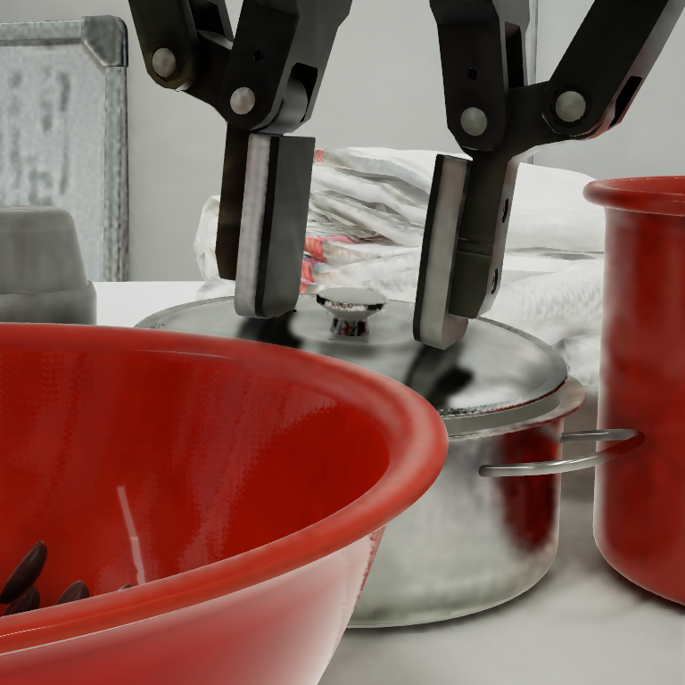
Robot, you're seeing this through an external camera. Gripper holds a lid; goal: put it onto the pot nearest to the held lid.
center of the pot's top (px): x=351, y=384
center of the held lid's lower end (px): x=348, y=349
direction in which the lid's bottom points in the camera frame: [-0.07, 0.96, 0.27]

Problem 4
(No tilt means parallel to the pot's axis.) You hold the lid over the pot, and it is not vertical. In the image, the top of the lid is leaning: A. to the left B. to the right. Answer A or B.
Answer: B

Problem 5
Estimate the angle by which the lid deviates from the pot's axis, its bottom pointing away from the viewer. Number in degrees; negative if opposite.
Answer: +5

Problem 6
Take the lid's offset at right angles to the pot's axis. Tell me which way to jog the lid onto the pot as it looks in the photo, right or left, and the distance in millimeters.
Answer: Right, 0.7 millimeters

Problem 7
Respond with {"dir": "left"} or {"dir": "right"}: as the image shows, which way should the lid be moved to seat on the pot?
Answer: {"dir": "right"}
